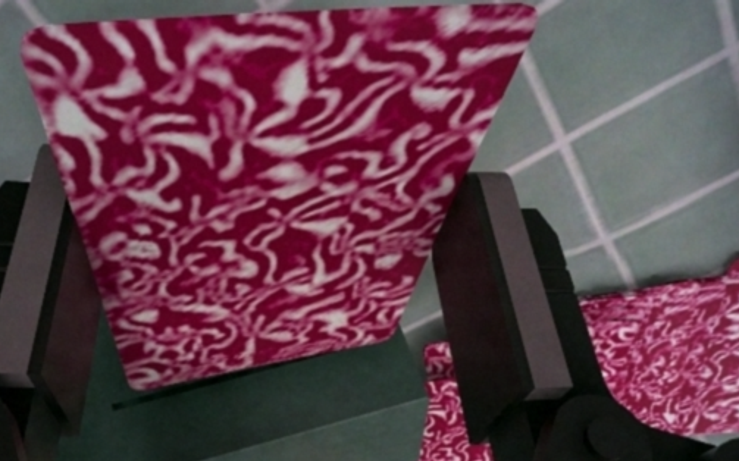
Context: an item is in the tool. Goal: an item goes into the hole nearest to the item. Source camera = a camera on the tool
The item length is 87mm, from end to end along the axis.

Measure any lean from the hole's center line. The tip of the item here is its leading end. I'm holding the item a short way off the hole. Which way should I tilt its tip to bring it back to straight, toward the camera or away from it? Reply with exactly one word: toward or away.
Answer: toward
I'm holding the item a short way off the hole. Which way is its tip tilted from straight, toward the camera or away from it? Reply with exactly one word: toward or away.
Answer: away
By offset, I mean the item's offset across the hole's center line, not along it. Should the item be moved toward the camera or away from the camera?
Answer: away from the camera
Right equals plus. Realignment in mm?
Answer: -7 mm
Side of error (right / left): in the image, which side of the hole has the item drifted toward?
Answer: Right
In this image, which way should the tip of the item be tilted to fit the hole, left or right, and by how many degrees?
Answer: Right, 8.0 degrees
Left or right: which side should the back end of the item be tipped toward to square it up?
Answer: Left
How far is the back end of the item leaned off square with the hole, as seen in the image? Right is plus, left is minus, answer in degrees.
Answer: 8.0°
